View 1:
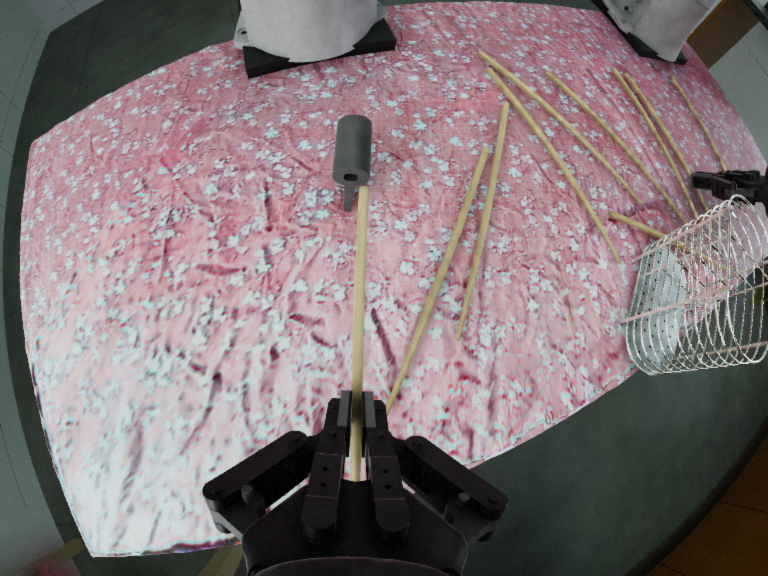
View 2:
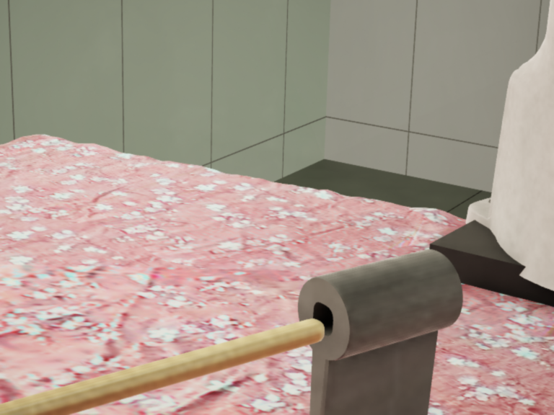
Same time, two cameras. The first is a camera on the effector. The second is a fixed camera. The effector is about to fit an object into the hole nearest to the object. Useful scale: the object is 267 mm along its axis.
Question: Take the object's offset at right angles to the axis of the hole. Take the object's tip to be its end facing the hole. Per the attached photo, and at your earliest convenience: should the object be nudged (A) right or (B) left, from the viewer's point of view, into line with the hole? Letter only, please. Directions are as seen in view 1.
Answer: B
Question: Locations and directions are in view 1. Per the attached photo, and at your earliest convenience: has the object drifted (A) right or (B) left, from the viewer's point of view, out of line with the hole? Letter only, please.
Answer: A
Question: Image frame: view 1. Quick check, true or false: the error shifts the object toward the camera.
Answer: True
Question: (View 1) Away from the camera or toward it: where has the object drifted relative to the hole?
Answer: Toward it
